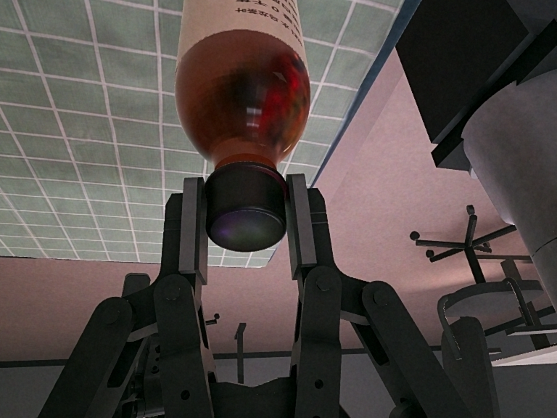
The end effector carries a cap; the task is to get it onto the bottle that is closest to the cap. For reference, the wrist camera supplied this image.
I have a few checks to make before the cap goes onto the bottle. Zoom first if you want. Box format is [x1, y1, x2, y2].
[180, 100, 340, 260]
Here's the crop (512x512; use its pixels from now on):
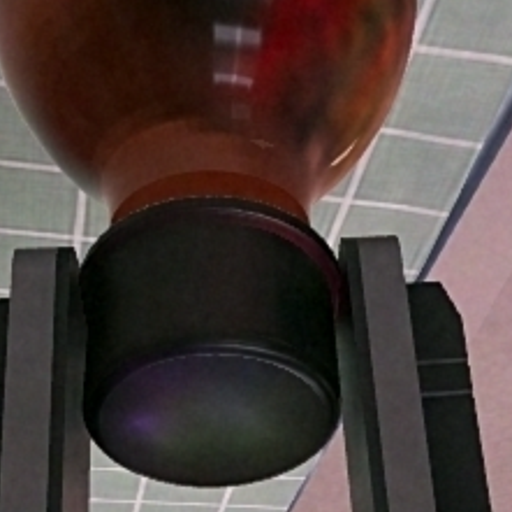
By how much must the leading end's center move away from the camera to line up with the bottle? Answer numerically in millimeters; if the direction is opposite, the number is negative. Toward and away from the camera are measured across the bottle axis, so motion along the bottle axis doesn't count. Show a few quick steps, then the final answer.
Leading end at x=211, y=289, bottle at x=210, y=236
Gap along the axis ≈ 8.2 mm
Pushed straight on, it lands at x=210, y=238
Its miss has a component of 2.4 px farther from the camera
Scale that way ≈ 4.61 px/mm
Offset = 2.4 / 4.61 = 0.5 mm
=> -0.5
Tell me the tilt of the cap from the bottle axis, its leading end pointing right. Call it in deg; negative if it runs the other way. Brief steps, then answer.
Leading end at x=211, y=289
20 mm back along its center line: x=213, y=418
If it were straight, that would be at x=215, y=429
The difference has a component of 2.0 px left
At about 8.5 px/mm, that's 2.0 / 8.5 = 0.2 mm
Its back end leans asin(0.2 / 20) = 1° that way, so its leading end points right
=> 1
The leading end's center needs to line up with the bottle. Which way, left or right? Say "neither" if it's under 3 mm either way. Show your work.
Leading end at x=211, y=289, bottle at x=210, y=236
Gap along the axis ≈ 8.2 mm
Pushed straight on, it lands at x=210, y=238
Its miss has a component of 0.3 px left
Scale that way ≈ 7.64 px/mm
Offset = 0.3 / 7.64 = 0.0 mm
=> neither
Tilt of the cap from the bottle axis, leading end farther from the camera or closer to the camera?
farther
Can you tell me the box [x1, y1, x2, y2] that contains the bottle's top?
[108, 170, 310, 292]
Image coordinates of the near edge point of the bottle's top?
x=209, y=169
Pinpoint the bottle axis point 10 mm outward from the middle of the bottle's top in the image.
x=212, y=299
